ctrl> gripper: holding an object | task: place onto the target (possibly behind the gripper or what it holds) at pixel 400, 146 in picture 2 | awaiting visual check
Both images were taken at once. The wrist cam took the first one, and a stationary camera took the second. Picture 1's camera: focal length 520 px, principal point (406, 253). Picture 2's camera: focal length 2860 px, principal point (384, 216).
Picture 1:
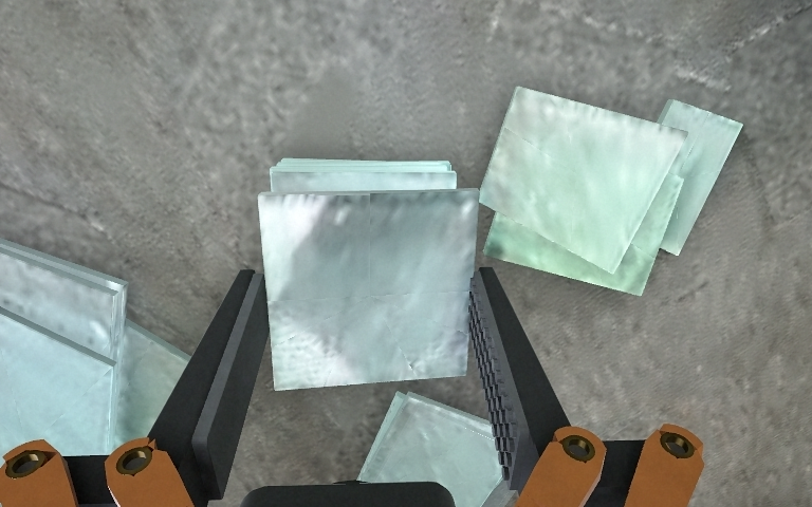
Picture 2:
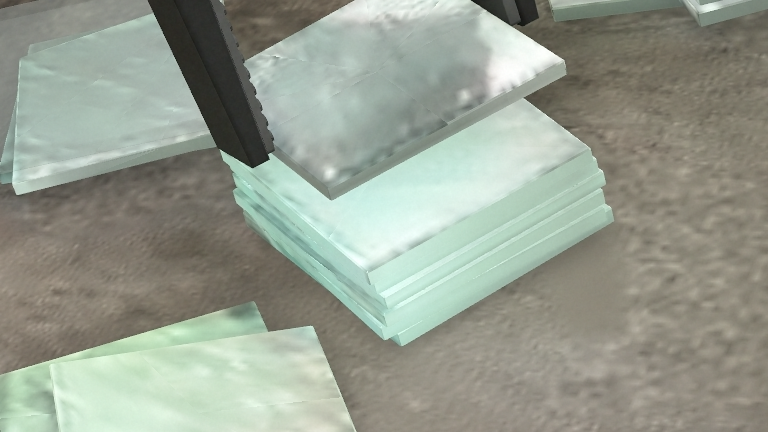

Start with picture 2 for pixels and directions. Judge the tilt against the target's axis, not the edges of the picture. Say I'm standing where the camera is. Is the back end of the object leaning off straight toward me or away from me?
Away

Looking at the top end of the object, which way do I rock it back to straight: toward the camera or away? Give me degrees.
Toward the camera, 3.3°

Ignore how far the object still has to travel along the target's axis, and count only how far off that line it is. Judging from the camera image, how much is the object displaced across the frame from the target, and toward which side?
0.7 mm toward the left

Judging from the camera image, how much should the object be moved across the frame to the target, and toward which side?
0.7 mm toward the right
